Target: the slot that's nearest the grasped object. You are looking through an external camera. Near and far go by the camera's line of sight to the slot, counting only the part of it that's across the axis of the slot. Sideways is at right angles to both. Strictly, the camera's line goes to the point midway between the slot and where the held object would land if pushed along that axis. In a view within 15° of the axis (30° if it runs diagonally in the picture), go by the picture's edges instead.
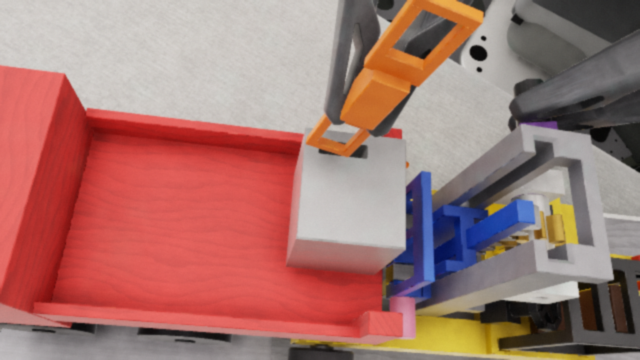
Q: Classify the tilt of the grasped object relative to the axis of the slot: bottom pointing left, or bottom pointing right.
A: Left
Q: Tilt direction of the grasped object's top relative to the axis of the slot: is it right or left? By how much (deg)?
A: 11° right
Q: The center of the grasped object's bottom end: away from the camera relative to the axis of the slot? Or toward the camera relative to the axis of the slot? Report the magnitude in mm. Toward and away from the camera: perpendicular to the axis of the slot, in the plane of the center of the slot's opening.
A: 6.0 mm toward
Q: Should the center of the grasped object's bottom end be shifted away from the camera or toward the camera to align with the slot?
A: Away
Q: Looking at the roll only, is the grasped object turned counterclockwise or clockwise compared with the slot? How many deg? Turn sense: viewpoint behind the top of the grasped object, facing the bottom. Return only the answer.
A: 6° clockwise
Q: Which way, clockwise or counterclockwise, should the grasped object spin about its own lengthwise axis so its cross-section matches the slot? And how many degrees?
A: 6° counterclockwise
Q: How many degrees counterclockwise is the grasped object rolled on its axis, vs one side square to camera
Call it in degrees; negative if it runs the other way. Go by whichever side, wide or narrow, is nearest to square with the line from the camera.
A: 27
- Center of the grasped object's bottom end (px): (327, 147)
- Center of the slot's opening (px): (343, 149)
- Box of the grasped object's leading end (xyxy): [305, 136, 349, 158]
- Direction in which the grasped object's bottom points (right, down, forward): [-0.32, 0.33, 0.89]
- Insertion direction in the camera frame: [-0.14, 0.36, 0.92]
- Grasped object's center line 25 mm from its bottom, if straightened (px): (341, 110)
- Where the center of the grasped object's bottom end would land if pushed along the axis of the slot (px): (323, 158)
